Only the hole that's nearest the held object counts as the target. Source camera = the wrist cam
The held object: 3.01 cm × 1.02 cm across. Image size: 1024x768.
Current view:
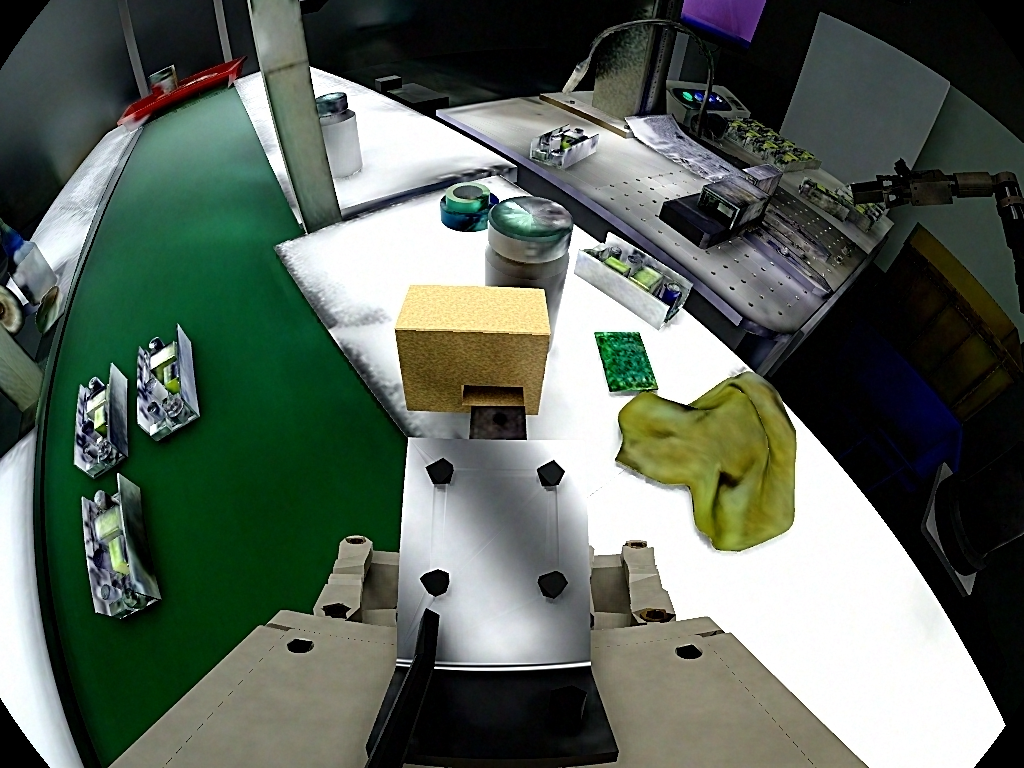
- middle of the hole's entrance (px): [493, 396]
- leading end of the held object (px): [498, 412]
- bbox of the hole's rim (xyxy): [461, 385, 526, 407]
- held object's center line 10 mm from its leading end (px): [498, 425]
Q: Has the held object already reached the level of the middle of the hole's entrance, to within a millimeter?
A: no
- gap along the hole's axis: 4.3 mm
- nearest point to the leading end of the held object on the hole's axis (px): [493, 402]
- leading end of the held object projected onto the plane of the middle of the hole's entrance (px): [498, 406]
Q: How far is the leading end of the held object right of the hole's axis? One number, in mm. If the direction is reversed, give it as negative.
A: 2.9
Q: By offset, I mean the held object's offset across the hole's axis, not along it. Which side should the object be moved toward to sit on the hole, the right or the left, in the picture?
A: left
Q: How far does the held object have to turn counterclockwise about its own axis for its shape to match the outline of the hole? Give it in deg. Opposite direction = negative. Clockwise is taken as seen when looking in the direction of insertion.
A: -1.7
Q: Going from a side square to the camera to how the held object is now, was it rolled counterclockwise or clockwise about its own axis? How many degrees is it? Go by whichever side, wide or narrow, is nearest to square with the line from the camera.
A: 0.1° clockwise
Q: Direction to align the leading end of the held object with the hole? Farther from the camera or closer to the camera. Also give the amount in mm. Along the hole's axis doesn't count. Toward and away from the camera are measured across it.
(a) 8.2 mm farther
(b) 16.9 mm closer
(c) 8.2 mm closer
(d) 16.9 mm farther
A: c
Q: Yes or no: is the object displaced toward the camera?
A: No
